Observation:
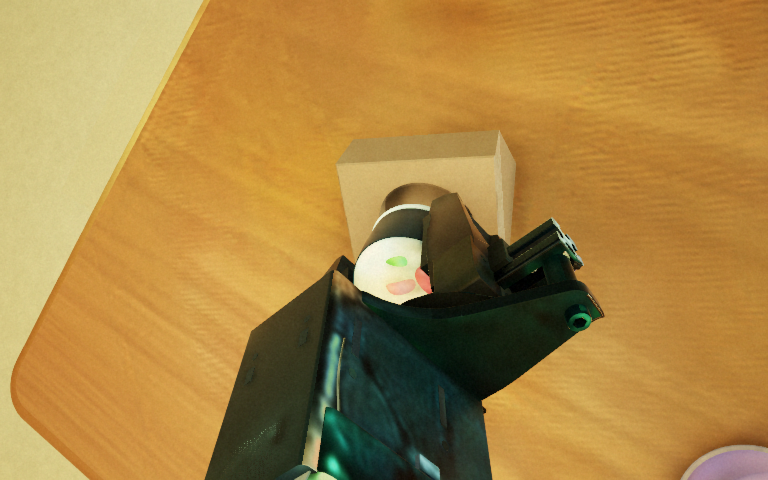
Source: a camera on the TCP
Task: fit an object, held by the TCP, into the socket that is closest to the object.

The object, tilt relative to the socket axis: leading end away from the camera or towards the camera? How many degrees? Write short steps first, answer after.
If it were straight, the object would be seen about 32° from end-on
It's seen about 27° from end-on
Its rear end leans 32 - 27 = 5° towards the camera, so its leading end points away from the camera
So: away, 5°
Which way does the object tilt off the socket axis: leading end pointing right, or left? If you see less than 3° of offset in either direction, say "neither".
neither
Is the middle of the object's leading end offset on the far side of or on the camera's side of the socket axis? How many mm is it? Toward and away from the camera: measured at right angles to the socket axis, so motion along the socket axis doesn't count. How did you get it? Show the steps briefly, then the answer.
Leading end at [419, 248], socket at [426, 227]
Gap along the axis ≈ 14.2 mm
Pushed straight in, it lands at [426, 228]
Its miss has a component of 0.6 px away from the camera
Scale that way ≈ 2.44 px/mm
Offset = 0.6 / 2.44 = 0.2 mm
So: far side, 0.2 mm
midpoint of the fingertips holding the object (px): [410, 253]
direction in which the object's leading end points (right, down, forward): [0.17, -0.42, 0.89]
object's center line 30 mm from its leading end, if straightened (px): [402, 299]
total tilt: 6°
